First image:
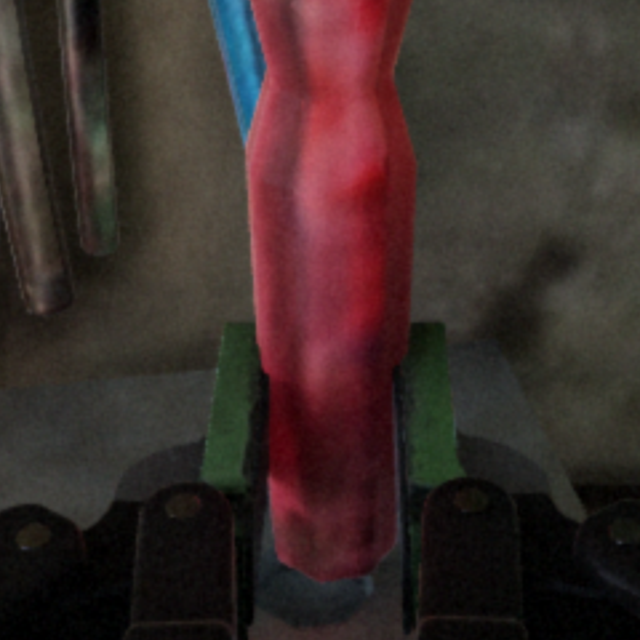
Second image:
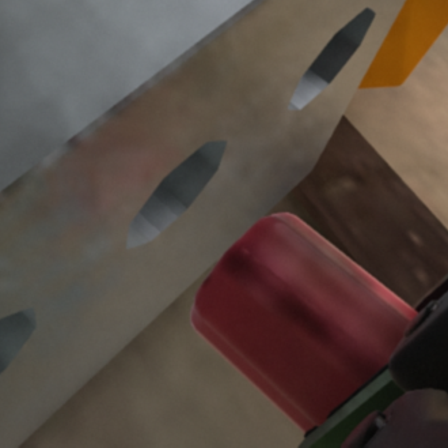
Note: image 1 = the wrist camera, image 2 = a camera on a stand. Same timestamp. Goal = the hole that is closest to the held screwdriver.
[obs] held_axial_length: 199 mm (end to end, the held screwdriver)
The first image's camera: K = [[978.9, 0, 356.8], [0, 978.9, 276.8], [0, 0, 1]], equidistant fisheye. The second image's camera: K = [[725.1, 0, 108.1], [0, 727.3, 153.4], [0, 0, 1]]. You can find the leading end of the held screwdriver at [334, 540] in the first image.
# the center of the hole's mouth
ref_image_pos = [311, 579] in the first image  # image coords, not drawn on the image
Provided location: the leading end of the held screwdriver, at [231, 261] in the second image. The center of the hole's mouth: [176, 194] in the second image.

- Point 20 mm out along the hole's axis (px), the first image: [308, 510]
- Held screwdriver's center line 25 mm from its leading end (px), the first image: [331, 446]
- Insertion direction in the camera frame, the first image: [-0.01, 0.85, 0.53]
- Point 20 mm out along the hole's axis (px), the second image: [264, 275]
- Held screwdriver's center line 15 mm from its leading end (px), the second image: [307, 326]
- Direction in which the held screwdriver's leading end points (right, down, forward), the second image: [-0.70, -0.59, 0.39]
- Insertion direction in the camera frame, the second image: [-0.69, -0.63, 0.36]
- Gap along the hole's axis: 15.3 mm
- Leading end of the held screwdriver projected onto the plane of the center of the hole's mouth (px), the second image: [162, 198]
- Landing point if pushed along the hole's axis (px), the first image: [335, 591]

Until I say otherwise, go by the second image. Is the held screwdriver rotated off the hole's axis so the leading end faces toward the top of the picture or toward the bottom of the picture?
Down

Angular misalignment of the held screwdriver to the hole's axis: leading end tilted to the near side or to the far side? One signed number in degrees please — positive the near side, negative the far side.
-2

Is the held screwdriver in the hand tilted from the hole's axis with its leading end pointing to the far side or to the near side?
Far side

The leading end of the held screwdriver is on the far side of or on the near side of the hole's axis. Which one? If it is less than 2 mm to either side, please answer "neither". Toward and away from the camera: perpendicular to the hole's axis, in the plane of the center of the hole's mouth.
Near side

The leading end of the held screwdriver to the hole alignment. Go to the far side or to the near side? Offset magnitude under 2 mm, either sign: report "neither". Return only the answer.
Far side
